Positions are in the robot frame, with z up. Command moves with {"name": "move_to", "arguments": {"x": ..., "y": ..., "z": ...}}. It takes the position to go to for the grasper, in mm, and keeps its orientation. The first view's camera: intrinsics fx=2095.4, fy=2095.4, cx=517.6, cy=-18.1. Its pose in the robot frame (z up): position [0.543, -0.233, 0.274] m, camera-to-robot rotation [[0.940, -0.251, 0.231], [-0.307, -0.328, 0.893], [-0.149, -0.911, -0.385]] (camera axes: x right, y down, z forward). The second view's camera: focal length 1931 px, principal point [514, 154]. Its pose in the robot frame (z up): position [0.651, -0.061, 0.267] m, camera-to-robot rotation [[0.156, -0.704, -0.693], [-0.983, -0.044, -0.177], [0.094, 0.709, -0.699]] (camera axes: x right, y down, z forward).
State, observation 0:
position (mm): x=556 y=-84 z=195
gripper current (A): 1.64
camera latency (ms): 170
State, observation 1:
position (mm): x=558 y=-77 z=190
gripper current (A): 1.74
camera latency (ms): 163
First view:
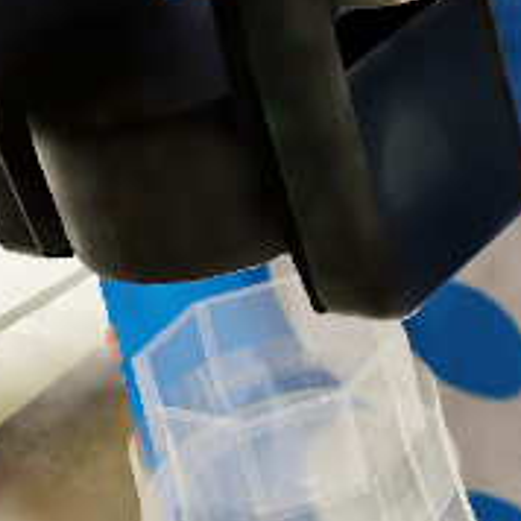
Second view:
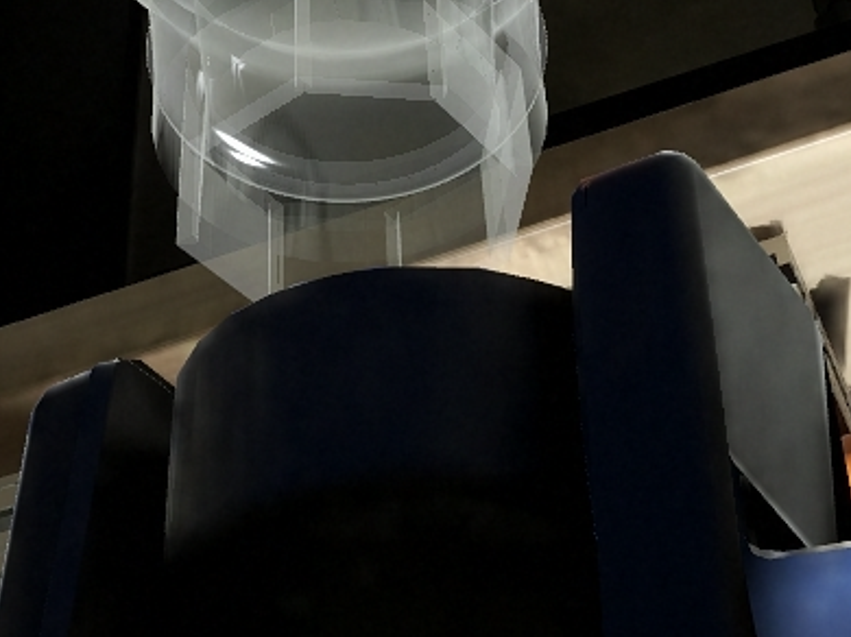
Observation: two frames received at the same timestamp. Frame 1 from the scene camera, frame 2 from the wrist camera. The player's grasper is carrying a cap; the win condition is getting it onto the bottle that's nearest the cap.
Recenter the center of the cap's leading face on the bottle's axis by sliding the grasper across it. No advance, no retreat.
{"name": "move_to", "arguments": {"x": 557, "y": -73, "z": 190}}
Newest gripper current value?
1.74 A
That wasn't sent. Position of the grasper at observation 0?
x=556 y=-84 z=195
